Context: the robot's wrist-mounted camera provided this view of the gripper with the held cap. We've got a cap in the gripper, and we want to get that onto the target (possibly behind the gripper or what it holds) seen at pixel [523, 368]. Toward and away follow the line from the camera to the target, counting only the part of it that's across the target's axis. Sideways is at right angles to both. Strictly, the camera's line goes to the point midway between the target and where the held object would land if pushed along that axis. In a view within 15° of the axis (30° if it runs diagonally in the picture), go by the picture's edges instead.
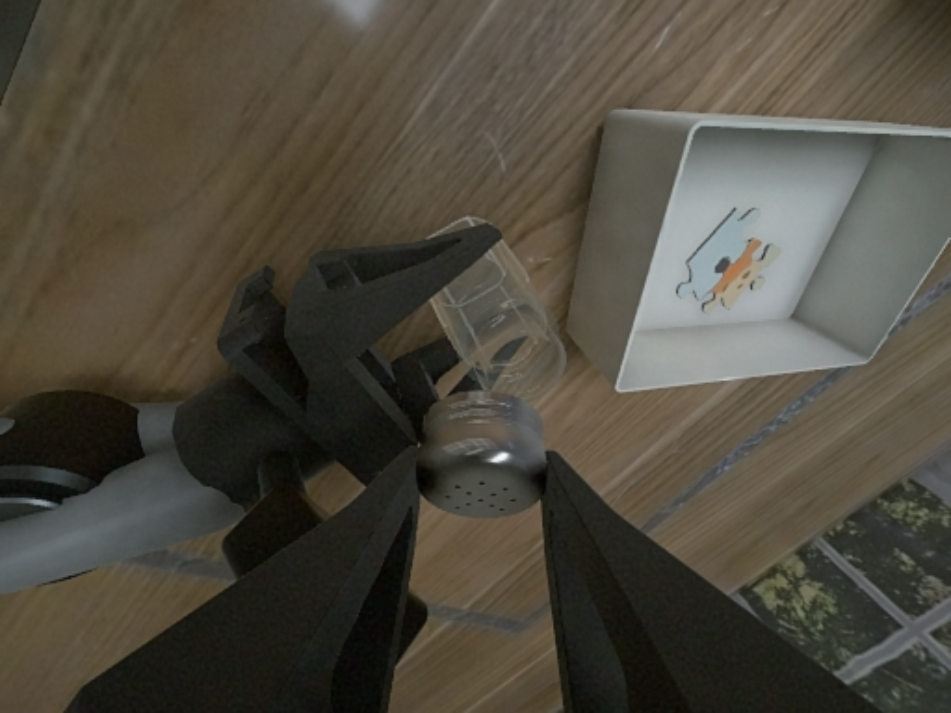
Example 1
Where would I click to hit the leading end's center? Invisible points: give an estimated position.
(482, 427)
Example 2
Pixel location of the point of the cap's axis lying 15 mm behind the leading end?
(481, 476)
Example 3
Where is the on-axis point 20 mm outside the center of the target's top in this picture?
(545, 407)
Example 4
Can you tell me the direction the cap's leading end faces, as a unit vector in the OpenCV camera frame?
[0.04, -0.73, 0.69]
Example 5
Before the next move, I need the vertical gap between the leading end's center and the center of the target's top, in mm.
22.2
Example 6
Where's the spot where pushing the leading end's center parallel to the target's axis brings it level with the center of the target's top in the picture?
(465, 381)
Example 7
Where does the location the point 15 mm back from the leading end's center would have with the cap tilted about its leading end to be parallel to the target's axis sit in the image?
(497, 467)
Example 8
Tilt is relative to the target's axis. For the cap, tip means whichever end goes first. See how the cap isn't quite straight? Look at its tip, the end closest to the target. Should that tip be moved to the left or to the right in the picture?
Left
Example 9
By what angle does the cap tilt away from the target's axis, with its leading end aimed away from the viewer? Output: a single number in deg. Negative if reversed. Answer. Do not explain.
-7
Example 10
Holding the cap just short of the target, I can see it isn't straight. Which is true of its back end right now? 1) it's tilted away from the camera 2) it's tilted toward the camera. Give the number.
1
